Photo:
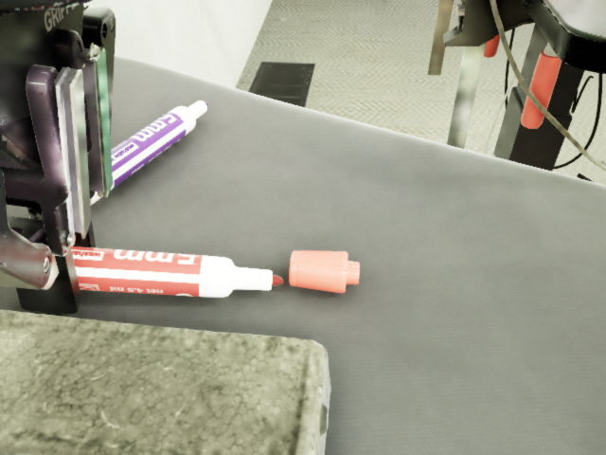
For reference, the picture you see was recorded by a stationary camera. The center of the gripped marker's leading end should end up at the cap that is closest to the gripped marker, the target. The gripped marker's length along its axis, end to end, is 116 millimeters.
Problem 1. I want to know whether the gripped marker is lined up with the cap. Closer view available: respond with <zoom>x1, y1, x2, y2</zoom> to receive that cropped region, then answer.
<zoom>220, 240, 320, 340</zoom>
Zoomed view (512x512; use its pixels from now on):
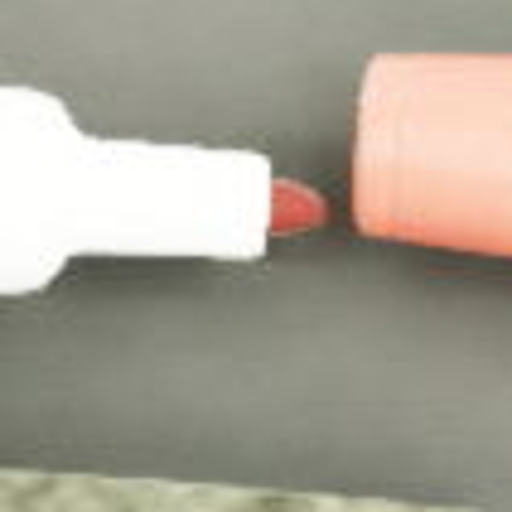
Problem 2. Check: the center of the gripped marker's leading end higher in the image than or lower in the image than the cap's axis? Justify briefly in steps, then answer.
Leading end at (324, 210), cap at (366, 144)
Gap along the axis ≈ 2.7 mm
Pushed straight in, it lands at (356, 212)
Its miss has a component of 69.2 px toward the bottom of the picture
Scale that way ≈ 11.72 px/mm
Offset = 69.2 / 11.72 = 5.9 mm
So: Lower
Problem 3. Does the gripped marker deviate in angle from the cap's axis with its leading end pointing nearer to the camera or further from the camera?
Further
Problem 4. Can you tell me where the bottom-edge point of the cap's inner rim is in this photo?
(359, 222)
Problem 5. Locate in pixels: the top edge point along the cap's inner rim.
(372, 65)
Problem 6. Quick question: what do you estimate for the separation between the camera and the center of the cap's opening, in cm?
22.5 cm
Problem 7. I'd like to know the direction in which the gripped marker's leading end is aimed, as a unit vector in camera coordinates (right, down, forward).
[0.99, 0.07, 0.12]
